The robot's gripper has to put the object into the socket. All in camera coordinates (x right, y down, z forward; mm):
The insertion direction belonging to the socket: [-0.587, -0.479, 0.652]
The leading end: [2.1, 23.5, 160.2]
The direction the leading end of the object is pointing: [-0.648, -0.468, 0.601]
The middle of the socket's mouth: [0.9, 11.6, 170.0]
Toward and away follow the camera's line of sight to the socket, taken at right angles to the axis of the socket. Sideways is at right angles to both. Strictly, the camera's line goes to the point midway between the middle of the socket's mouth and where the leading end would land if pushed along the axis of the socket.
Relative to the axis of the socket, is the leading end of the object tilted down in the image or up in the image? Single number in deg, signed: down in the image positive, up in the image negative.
3

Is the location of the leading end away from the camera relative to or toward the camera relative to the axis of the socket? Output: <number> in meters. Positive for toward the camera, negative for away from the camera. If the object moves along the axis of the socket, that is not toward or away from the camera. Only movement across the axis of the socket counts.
0.0011

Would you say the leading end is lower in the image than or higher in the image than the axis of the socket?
Lower

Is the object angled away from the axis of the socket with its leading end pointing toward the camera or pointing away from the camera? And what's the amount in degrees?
Toward, 3°
